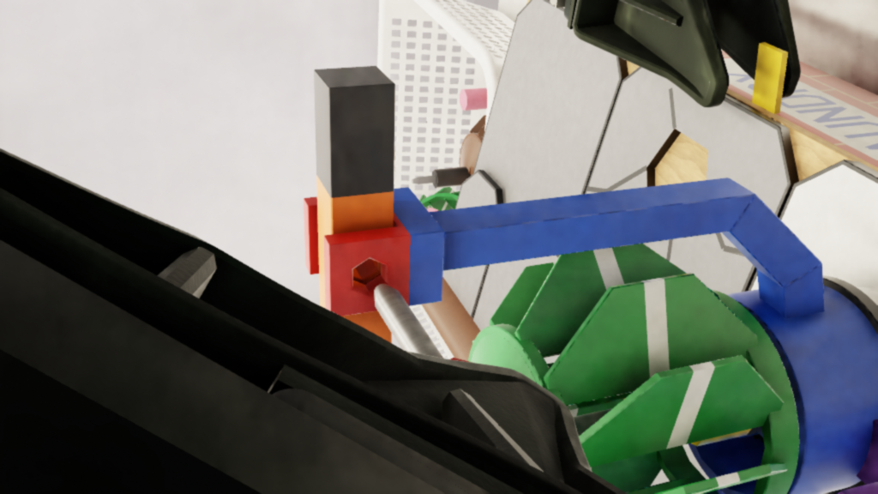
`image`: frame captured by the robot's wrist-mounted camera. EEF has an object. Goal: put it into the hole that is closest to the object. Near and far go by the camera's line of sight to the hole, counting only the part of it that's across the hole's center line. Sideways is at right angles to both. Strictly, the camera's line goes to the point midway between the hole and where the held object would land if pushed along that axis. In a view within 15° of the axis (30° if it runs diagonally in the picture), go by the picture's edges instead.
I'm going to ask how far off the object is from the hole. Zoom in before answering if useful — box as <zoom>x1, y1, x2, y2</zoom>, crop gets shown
<zoom>310, 230, 450, 370</zoom>
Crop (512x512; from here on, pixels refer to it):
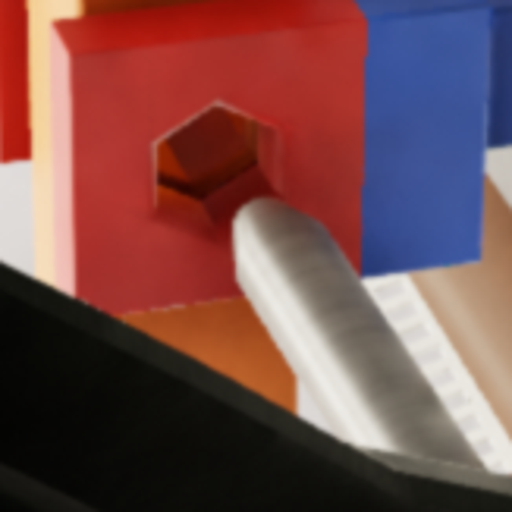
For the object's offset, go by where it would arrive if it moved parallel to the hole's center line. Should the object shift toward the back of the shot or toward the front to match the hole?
Toward the front
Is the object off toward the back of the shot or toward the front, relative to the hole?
Toward the back
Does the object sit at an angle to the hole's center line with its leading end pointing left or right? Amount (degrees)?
1.2° left
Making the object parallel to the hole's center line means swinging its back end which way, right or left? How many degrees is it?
1.2° left
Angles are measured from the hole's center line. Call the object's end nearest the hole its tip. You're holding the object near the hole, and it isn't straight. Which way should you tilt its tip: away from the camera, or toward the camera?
away
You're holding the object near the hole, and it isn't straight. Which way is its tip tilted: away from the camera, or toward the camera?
toward
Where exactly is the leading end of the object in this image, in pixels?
(257, 217)
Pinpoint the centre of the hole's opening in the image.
(218, 173)
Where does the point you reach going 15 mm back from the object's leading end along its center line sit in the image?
(359, 374)
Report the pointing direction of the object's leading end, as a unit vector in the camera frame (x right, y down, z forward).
[-0.42, -0.55, 0.72]
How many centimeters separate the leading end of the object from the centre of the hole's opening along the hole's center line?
0.29 cm
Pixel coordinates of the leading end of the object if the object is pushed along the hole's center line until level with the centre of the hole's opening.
(243, 194)
